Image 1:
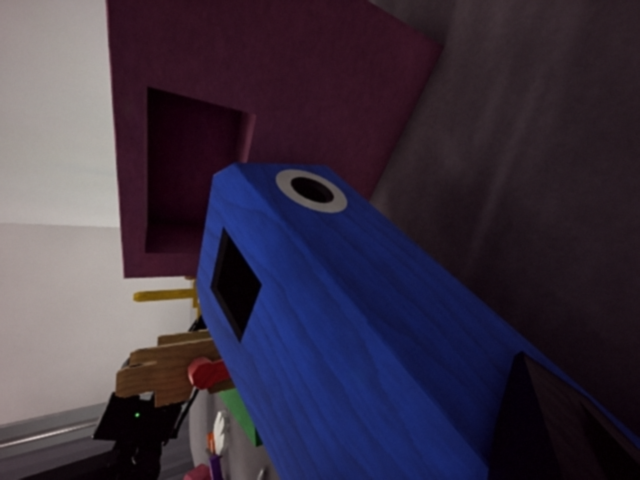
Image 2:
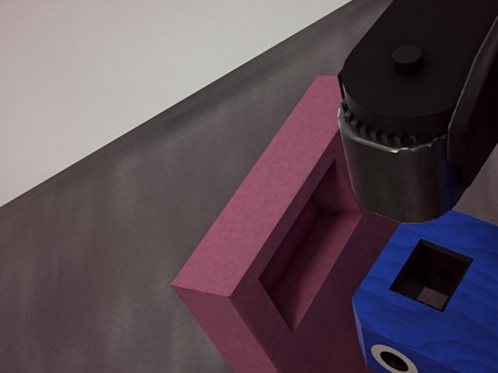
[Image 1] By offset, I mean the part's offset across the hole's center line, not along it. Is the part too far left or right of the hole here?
right

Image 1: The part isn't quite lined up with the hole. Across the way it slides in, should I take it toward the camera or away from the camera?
toward

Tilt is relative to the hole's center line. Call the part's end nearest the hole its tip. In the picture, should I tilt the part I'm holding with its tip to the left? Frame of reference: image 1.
No

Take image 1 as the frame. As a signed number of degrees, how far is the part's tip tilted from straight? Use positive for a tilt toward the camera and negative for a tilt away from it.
+10°

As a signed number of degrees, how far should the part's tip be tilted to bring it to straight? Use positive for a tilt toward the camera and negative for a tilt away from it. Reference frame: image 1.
-10°
